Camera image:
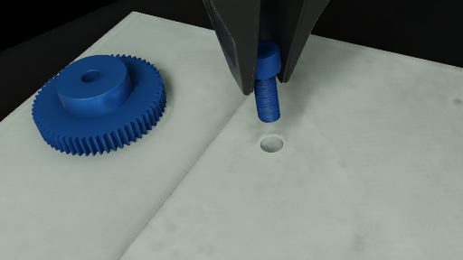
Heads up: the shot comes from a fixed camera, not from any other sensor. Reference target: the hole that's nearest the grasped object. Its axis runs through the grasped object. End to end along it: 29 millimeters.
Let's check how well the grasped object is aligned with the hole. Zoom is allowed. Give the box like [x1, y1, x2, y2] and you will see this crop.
[160, 60, 330, 230]
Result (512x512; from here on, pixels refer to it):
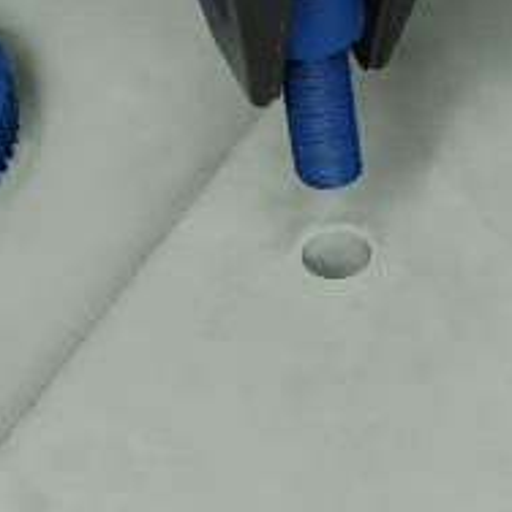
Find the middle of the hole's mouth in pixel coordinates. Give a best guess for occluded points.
(336, 253)
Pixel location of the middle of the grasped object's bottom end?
(328, 169)
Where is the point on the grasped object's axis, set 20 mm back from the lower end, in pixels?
(309, 32)
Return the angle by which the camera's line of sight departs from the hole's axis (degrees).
44 deg
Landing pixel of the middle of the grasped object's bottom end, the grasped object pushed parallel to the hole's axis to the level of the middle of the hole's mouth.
(336, 273)
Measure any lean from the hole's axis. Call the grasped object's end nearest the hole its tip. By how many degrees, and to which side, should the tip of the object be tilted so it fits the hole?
3° to the left
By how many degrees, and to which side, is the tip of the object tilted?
3° to the right
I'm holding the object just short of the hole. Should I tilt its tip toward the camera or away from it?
Away from the camera.
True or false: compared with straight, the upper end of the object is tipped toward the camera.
False
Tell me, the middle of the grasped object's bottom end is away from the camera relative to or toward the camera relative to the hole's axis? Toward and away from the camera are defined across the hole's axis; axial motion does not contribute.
toward
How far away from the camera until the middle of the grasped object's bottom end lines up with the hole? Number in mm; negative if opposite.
4
